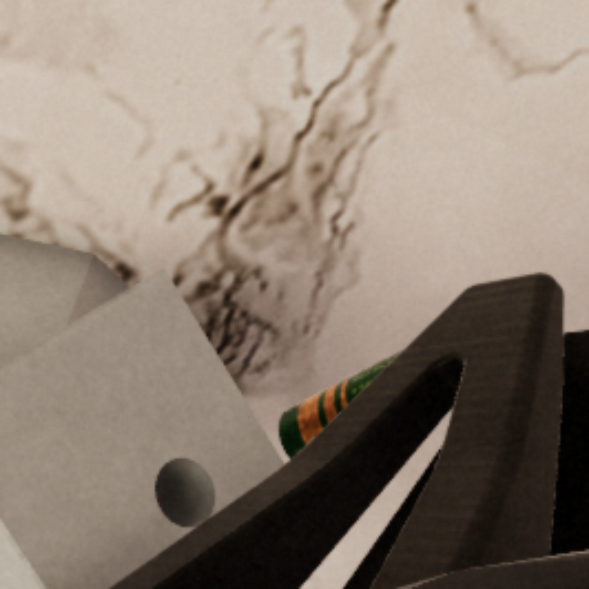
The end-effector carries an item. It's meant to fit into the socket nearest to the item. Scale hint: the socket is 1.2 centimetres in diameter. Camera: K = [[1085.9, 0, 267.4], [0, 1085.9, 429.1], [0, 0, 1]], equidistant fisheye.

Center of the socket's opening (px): (185, 492)
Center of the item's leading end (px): (297, 442)
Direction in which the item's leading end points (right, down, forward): [-0.69, 0.35, 0.63]
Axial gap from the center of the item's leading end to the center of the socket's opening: 29.3 mm
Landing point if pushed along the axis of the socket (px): (191, 479)

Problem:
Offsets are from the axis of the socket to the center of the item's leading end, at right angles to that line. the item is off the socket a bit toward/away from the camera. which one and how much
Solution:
away, 2.0 mm

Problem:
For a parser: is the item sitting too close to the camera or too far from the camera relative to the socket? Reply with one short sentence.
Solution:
It is too far from the camera.

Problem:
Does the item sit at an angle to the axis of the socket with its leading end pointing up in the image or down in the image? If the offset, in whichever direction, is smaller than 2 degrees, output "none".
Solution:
Down

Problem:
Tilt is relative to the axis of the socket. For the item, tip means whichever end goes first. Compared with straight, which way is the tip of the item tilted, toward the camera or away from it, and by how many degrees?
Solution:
Toward the camera, 11°
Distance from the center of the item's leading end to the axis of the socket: 2.7 mm
